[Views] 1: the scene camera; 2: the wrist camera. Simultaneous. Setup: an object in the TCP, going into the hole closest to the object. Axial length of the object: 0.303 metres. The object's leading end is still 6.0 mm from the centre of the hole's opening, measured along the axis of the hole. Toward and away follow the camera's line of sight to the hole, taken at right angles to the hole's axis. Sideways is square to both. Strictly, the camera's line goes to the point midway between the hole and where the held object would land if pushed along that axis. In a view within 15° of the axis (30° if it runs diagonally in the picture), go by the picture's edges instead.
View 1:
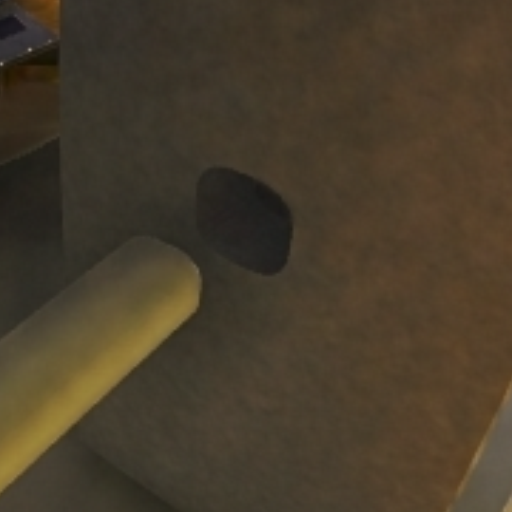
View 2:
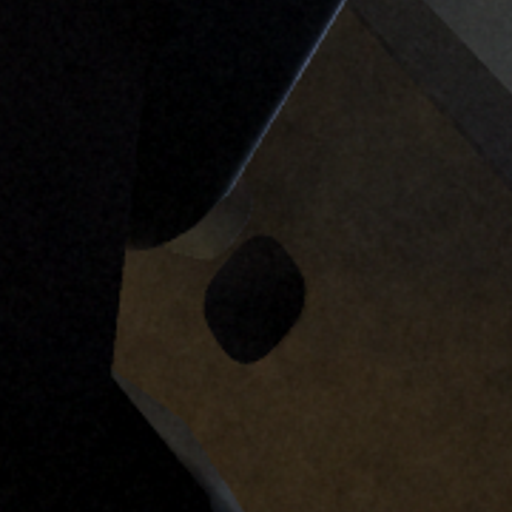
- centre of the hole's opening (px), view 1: (241, 221)
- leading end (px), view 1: (168, 270)
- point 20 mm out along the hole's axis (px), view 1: (120, 303)
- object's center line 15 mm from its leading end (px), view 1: (83, 342)
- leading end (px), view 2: (221, 212)
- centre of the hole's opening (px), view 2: (253, 298)
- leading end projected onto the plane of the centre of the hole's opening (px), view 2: (254, 223)
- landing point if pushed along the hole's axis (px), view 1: (200, 248)

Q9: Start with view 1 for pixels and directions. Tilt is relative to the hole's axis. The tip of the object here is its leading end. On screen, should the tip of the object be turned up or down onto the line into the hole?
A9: down

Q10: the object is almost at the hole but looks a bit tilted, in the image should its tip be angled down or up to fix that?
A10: its tip should be angled down.

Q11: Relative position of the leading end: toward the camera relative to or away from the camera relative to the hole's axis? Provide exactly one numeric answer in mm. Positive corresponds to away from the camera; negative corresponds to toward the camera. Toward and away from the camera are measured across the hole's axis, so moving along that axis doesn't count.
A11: 9

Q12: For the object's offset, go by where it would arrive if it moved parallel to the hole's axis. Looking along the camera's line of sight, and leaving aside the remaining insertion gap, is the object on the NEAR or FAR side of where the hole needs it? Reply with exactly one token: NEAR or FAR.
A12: FAR

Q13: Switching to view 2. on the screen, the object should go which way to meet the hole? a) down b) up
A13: a

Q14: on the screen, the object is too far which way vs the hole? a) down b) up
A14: b
